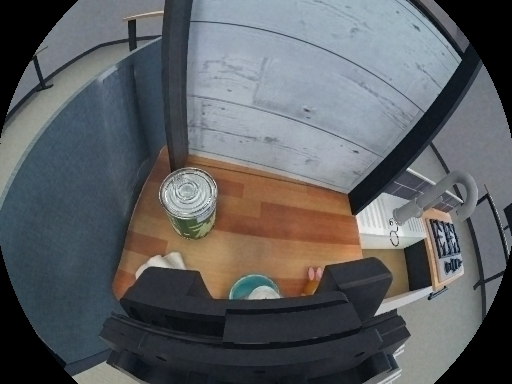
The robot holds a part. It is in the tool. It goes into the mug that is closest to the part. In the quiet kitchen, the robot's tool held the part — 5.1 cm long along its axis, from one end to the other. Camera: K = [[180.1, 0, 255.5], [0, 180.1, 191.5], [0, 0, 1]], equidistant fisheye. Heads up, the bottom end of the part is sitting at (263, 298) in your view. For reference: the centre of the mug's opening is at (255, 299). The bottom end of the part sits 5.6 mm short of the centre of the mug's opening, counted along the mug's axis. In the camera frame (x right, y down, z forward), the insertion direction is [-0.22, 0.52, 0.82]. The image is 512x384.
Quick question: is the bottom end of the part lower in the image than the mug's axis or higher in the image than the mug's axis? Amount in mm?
Higher, 1.1 mm

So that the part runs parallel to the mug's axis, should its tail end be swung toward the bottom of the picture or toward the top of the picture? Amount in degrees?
Unclear from this view: somewhere between 21° up and 19° down. I'd look again from closer, or from another side.

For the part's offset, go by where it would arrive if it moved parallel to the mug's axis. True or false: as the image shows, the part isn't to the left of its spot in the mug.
True

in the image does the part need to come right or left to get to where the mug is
left

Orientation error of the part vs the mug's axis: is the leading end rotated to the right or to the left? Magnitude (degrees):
Hard to tell from this view: somewhere between 3° left and 36° right. I'd look again from closer, or from another side.
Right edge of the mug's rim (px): (279, 298)
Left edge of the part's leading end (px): (250, 298)
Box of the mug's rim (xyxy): [230, 275, 279, 322]
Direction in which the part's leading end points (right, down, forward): [0.04, 0.46, 0.89]
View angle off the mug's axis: 13°
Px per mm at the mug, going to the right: 0.9
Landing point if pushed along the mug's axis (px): (262, 298)
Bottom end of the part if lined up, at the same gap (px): (256, 299)
